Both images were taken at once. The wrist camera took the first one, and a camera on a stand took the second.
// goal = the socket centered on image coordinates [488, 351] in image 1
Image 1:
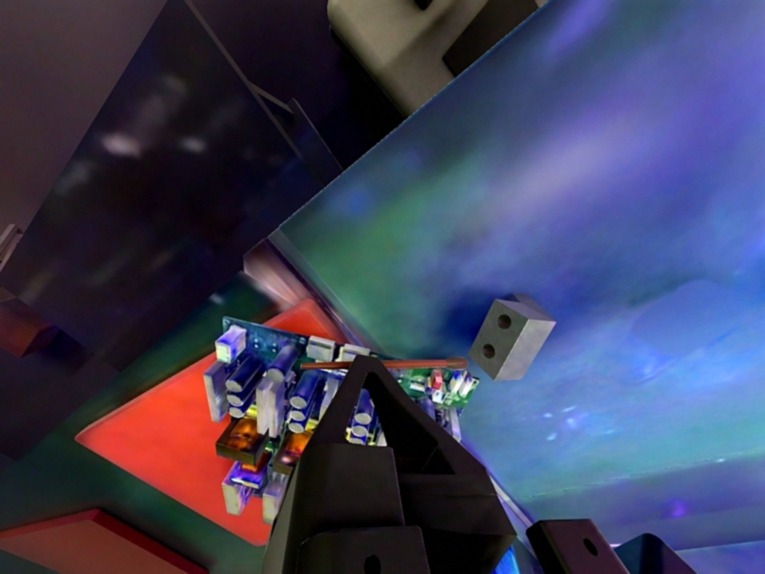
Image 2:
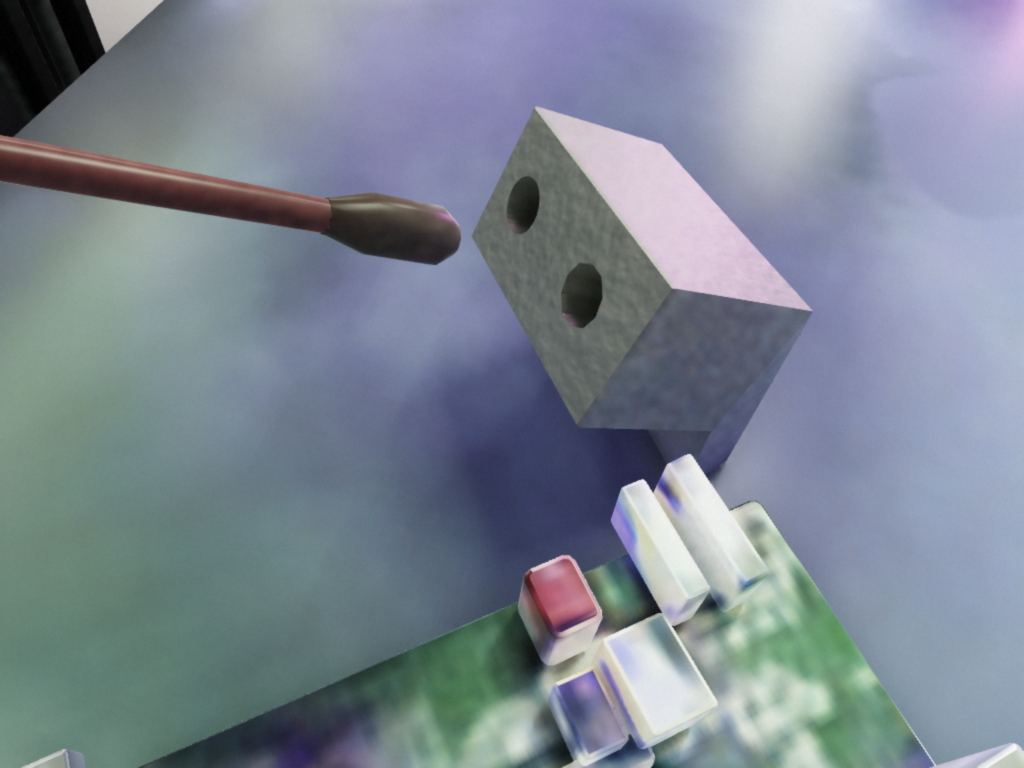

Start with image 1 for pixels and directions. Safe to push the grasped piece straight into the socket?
No. Shift the grasped piece 8.9 mm up in the image and 4.8 mm farther from the camera. Then push it straight in.
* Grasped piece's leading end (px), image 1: [466, 363]
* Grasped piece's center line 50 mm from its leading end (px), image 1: [410, 364]
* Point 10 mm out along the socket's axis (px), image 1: [480, 351]
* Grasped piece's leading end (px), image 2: [453, 239]
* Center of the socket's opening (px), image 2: [581, 295]
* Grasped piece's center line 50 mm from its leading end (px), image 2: [75, 172]
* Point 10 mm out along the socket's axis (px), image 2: [536, 289]
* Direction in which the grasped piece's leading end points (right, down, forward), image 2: [0.83, 0.05, 0.55]
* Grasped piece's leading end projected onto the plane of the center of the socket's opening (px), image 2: [616, 267]
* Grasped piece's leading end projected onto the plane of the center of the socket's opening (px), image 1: [495, 362]
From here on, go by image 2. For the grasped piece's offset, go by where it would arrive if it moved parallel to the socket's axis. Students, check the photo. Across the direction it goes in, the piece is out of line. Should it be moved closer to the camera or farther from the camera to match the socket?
Farther
